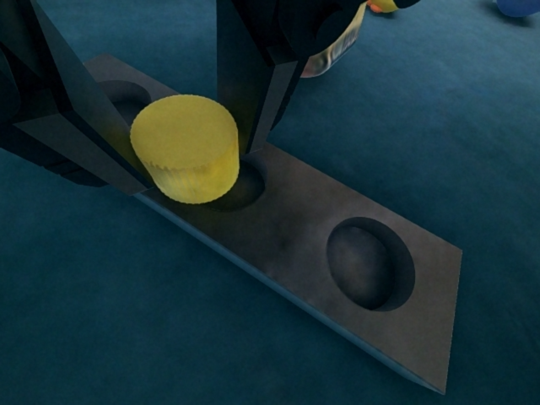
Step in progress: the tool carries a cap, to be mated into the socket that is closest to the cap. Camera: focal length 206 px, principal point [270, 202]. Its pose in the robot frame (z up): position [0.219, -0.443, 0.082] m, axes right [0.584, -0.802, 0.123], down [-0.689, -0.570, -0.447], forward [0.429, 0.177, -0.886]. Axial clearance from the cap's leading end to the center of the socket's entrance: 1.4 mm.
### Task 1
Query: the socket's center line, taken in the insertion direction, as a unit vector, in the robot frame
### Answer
[0.00, 0.00, -1.00]

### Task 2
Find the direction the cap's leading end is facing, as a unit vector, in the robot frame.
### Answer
[0.00, 0.00, -1.00]

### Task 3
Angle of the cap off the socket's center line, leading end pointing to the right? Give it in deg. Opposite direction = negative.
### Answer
0

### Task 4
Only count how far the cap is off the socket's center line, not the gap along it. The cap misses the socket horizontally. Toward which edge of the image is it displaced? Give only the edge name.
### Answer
left

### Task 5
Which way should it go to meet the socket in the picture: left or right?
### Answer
Right

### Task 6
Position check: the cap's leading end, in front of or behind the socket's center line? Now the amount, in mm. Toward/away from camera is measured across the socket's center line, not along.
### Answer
Behind, 4 mm

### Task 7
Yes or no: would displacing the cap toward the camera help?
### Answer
Yes

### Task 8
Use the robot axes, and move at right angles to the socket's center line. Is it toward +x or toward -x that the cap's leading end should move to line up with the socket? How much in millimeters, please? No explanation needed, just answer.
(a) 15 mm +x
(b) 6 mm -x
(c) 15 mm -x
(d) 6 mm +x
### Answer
d

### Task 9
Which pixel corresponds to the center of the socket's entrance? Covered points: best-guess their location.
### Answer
[226, 173]

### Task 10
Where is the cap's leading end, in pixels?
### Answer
[198, 167]

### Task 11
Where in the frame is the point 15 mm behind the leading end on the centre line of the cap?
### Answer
[188, 138]

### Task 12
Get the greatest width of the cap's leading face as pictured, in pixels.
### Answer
85 px

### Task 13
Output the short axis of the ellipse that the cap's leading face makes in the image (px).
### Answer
67 px

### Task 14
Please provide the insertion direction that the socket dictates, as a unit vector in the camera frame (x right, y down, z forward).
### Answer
[-0.12, 0.45, 0.89]

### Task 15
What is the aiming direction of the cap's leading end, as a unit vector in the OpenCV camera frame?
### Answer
[-0.12, 0.44, 0.89]

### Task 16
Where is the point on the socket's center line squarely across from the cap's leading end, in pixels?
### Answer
[226, 171]

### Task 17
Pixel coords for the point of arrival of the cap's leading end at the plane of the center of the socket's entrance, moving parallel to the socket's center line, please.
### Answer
[198, 170]
